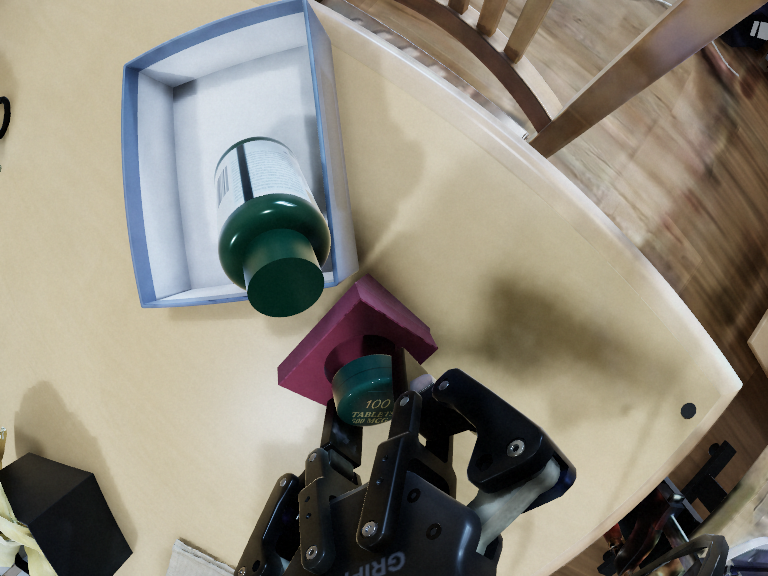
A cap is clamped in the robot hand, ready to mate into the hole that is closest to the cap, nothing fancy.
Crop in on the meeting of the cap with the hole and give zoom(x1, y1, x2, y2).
zoom(270, 270, 430, 430)
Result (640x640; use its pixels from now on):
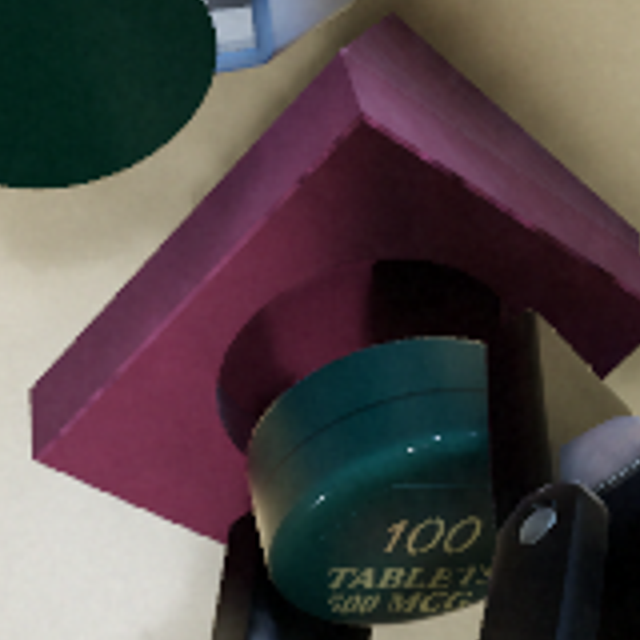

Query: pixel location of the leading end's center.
(393, 435)

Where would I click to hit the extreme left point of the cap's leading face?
(248, 479)

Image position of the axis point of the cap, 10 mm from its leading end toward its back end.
(413, 496)

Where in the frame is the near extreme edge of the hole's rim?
(337, 267)

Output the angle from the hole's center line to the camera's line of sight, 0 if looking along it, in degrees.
44.5

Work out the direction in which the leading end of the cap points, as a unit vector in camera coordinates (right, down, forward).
[-0.28, -0.62, 0.74]

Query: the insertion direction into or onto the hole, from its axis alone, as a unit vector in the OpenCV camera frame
[-0.24, -0.52, 0.82]

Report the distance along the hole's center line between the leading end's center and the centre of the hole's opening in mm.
11.2 mm

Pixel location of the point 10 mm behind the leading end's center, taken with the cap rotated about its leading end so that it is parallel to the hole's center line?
(410, 490)

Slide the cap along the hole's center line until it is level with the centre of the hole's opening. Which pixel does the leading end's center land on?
(376, 378)

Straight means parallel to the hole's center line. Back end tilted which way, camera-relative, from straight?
Away from the camera.

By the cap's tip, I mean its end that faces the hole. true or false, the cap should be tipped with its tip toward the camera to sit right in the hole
false

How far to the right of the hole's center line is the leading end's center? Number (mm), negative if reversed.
0.7

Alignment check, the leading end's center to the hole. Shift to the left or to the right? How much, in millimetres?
0.7 mm left

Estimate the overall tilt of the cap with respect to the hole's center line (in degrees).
7.7
